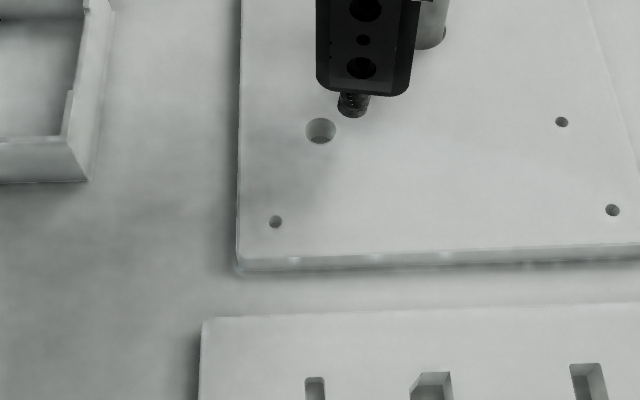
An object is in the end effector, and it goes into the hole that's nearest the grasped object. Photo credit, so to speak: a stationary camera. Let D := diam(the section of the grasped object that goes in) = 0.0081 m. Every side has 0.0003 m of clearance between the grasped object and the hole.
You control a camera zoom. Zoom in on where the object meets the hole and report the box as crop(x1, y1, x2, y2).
crop(280, 40, 440, 200)
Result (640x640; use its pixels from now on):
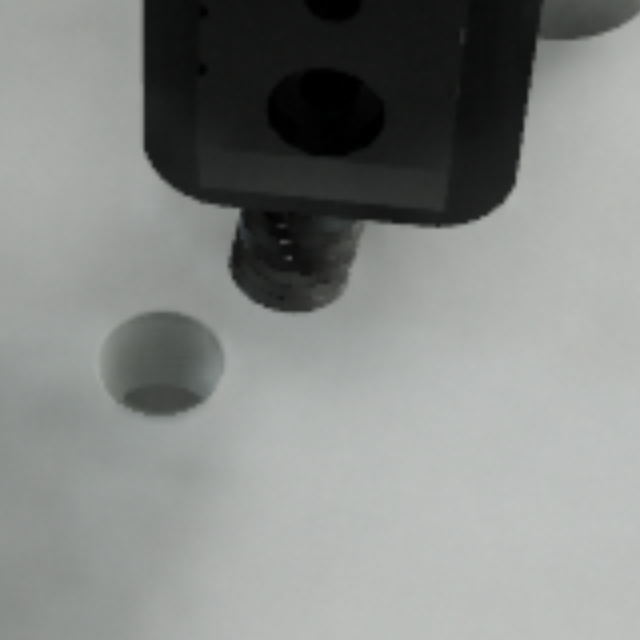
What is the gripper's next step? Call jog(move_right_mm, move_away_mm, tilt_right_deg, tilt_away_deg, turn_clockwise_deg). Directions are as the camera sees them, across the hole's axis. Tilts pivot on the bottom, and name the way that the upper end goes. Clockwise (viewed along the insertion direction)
jog(-8.7, 1.1, -8, -5, 0)
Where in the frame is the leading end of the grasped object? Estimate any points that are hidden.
(287,273)
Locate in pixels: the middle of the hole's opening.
(160,362)
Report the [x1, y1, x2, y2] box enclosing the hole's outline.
[98, 312, 222, 413]
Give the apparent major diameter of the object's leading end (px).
121 px
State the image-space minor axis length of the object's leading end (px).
88 px
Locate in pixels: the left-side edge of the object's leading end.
(227,265)
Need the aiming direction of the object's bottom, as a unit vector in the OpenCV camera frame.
[-0.14, 0.57, 0.81]
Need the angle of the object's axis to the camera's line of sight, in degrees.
44°
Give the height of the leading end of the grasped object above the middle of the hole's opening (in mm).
12.2 mm
